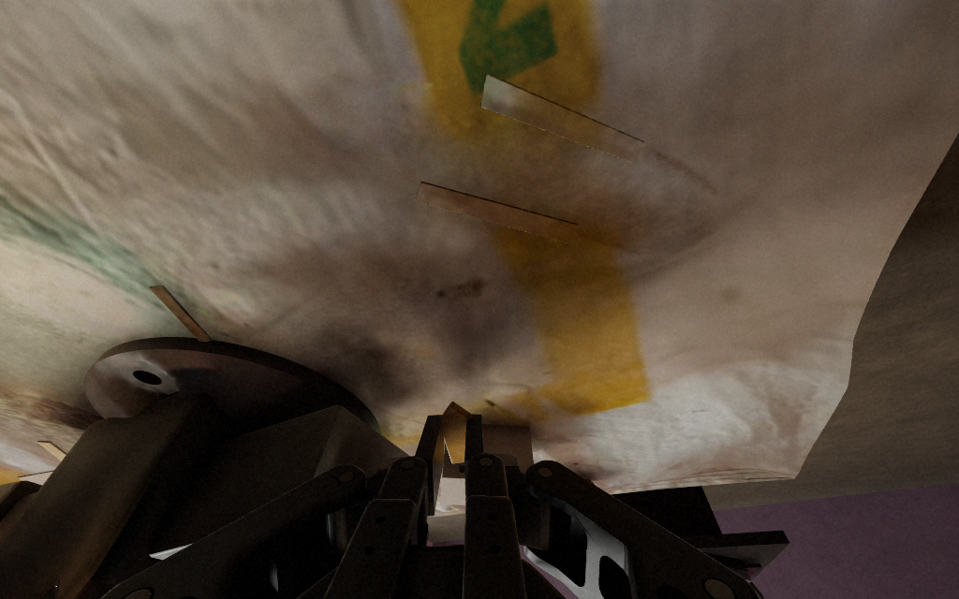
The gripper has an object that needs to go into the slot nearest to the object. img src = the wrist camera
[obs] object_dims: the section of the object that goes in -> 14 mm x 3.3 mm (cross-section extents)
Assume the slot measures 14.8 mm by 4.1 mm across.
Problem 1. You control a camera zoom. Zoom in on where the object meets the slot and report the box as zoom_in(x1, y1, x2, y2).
zoom_in(400, 380, 500, 480)
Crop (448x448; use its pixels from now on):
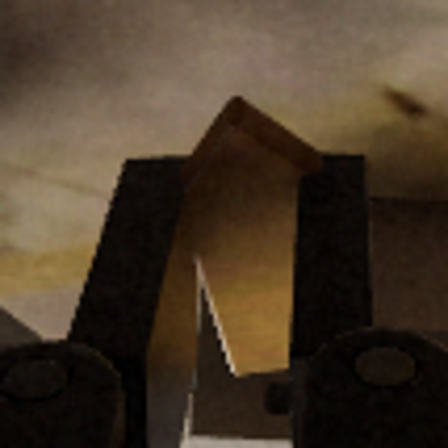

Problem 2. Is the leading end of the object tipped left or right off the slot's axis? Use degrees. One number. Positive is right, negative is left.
6

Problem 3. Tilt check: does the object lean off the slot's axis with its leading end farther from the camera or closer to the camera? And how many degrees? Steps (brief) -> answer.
If it were straight, the object would be seen about 23° from end-on
It's seen about 16° from end-on
Its rear end leans 23 - 16 = 7° closer to the camera, so its leading end points farther from the camera
Answer: Farther, 7°

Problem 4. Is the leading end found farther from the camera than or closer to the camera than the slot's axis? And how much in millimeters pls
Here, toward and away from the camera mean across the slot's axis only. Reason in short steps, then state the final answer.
Leading end at [282, 357], slot at [319, 400]
Gap along the axis ≈ 13.4 mm
Pushed straight in, it lands at [275, 400]
Its miss has a component of 9.4 px closer to the camera
Scale that way ≈ 7.73 px/mm
Offset = 9.4 / 7.73 = 1.2 mm
Answer: Closer, 1.2 mm
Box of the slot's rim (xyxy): [263, 382, 374, 419]
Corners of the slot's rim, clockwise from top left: [265, 382], [374, 387], [374, 419], [263, 414]
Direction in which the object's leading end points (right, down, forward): [0.02, 0.65, 0.76]
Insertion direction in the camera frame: [-0.10, 0.74, 0.67]
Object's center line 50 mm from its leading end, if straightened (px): [315, 157]
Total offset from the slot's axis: 5.9 mm
